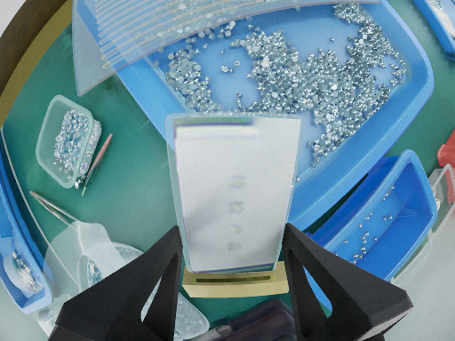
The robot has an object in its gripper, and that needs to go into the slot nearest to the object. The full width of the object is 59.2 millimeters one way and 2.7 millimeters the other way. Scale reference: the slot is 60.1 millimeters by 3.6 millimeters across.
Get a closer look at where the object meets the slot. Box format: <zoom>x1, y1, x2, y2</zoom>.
<zoom>70, 61, 350, 341</zoom>
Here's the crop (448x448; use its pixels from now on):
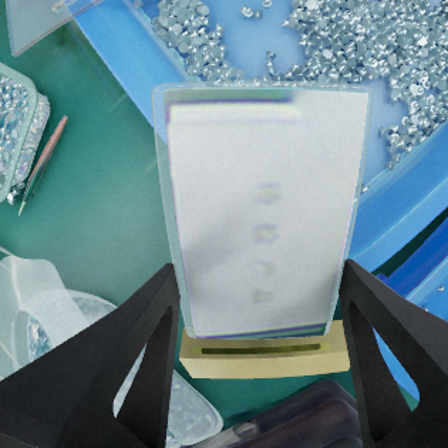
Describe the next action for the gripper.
Swing the object's rear end 6° left and 9° to the near side, pivoting on its leading end. Shift the object 6.7 mm to the far side. Then slide it straight in.
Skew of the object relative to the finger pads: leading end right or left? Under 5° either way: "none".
none
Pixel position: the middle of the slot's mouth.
[260, 350]
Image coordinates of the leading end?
[258, 337]
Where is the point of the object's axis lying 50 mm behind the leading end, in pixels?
[261, 245]
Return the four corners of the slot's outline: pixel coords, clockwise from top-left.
[201, 348], [320, 343], [321, 349], [201, 354]
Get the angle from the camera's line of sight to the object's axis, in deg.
36°
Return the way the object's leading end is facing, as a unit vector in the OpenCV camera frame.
[-0.01, 0.90, 0.43]
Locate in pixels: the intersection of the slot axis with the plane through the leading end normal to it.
[256, 324]
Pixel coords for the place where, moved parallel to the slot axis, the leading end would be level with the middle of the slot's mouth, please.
[262, 362]
